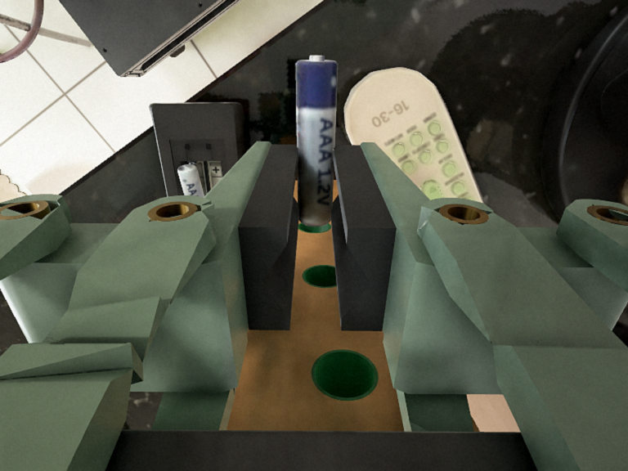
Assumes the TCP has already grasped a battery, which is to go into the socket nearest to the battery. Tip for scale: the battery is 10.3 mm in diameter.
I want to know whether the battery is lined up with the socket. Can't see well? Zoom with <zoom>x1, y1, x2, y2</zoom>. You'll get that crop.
<zoom>150, 40, 440, 330</zoom>
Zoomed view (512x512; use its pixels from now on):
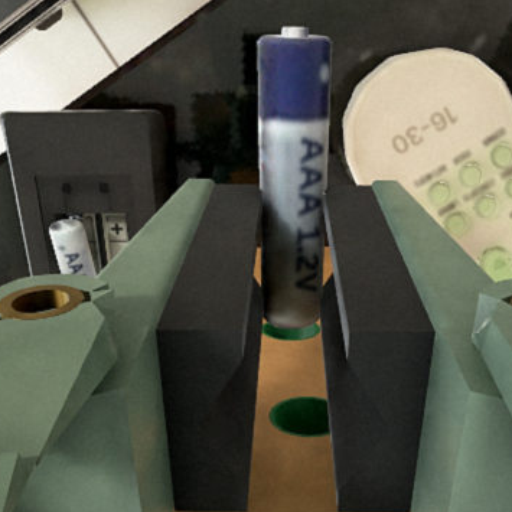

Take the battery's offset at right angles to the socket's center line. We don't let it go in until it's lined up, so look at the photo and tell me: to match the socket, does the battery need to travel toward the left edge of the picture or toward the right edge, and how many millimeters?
Toward the right edge, 3.3 mm

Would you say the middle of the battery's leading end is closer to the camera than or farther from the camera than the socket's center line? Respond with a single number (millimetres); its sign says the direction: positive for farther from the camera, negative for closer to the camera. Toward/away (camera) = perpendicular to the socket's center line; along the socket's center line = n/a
+0.4

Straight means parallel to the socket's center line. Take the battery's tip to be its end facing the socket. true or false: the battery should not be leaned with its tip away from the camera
true

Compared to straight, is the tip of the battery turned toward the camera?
No
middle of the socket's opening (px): (308, 415)
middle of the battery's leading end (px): (291, 317)
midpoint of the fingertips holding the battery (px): (292, 253)
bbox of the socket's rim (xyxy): [273, 398, 344, 434]
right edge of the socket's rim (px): (344, 416)
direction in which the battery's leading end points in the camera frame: [-0.01, 0.87, 0.49]
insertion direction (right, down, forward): [-0.01, 0.91, 0.41]
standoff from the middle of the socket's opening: 19.1 mm
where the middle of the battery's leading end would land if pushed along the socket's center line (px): (290, 414)
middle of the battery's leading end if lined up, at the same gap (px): (310, 319)
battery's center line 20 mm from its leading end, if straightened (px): (292, 200)
